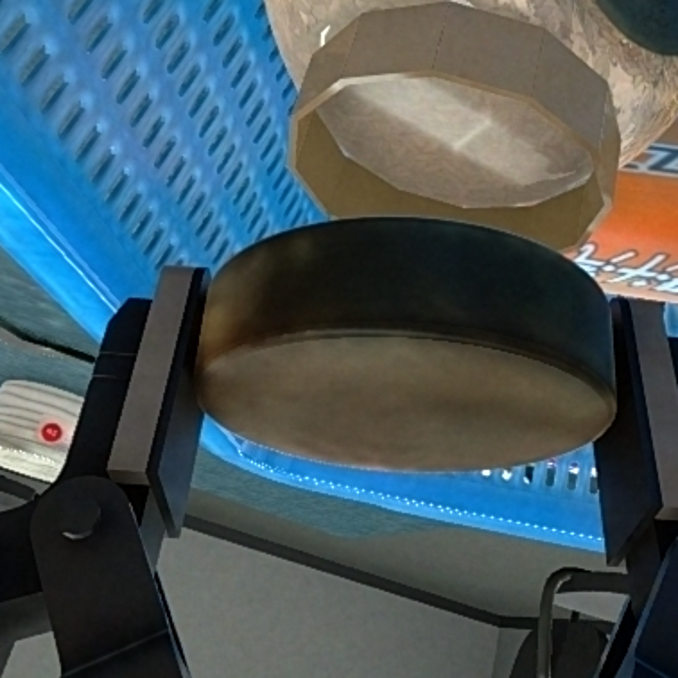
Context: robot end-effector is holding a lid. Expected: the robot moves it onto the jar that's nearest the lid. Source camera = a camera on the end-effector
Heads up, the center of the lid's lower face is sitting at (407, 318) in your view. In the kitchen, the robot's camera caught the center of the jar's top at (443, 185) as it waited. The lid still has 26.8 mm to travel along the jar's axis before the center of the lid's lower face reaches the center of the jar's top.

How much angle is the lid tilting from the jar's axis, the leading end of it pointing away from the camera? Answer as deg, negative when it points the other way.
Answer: +1

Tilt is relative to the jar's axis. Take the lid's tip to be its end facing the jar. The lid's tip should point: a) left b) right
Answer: b

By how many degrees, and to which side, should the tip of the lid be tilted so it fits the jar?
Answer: 10° to the right

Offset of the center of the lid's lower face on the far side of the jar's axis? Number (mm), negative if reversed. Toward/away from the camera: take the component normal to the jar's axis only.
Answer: +0.7

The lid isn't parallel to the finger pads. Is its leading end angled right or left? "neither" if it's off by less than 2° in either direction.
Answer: neither

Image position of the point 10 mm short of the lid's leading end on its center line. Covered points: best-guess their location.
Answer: (404, 374)

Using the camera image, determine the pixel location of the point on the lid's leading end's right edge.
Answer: (601, 334)

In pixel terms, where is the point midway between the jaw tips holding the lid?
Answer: (407, 317)

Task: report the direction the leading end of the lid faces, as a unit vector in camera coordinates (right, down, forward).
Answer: [0.06, -0.89, 0.44]

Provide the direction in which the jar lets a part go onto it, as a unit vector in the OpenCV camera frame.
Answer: [0.22, -0.88, 0.43]

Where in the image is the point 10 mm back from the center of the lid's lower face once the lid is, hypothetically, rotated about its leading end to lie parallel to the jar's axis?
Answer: (394, 373)

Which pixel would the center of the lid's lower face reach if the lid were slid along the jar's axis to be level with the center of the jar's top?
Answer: (439, 186)
